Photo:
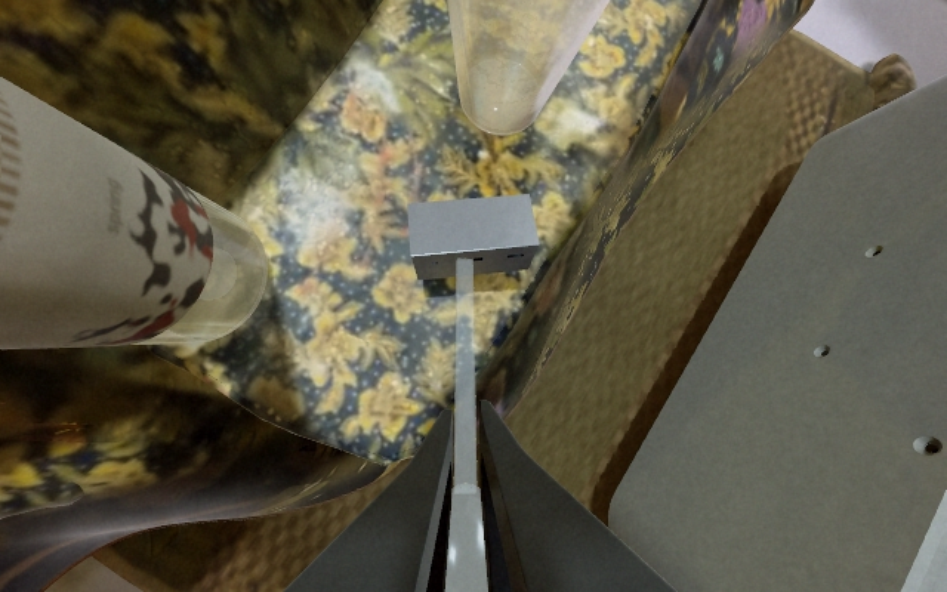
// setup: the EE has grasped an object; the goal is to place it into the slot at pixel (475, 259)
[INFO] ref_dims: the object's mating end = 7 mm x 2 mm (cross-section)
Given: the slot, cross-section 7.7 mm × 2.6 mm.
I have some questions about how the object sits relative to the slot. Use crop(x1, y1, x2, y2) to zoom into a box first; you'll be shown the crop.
crop(370, 210, 520, 360)
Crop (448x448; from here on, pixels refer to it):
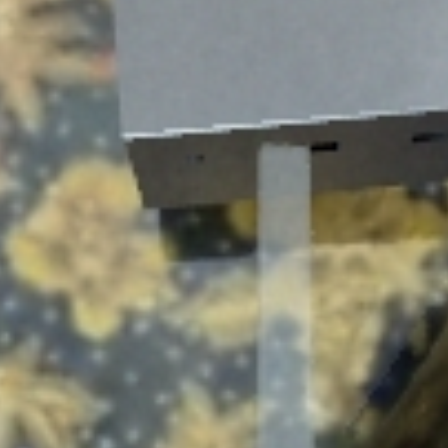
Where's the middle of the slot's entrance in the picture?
(316, 148)
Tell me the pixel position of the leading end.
(284, 147)
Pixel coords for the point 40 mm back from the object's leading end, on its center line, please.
(286, 421)
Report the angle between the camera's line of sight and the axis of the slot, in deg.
64.6 degrees
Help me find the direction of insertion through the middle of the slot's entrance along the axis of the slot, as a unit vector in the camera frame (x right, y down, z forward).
[-0.12, -0.93, 0.33]
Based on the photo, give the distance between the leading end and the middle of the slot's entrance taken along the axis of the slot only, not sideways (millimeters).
3 mm
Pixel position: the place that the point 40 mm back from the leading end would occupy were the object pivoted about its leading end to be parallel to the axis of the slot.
(320, 432)
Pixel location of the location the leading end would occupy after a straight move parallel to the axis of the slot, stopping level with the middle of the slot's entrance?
(282, 128)
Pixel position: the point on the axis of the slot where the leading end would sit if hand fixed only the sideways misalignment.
(318, 165)
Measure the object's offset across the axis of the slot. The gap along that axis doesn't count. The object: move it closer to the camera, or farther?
Farther
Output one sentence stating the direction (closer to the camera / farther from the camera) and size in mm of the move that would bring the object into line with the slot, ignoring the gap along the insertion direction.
Move it 8 mm farther from the camera.
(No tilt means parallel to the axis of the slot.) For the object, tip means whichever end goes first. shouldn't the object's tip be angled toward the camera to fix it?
yes
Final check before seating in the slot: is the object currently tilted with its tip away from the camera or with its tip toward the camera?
It is tilted with its tip 9.2° away from the camera.
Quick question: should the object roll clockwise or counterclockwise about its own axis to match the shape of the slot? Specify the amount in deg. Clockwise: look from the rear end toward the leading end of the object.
Can't tell exactly from this view: probably between 10.0 degrees clockwise and 31.0 degrees counterclockwise. A closer look or another angle would help.
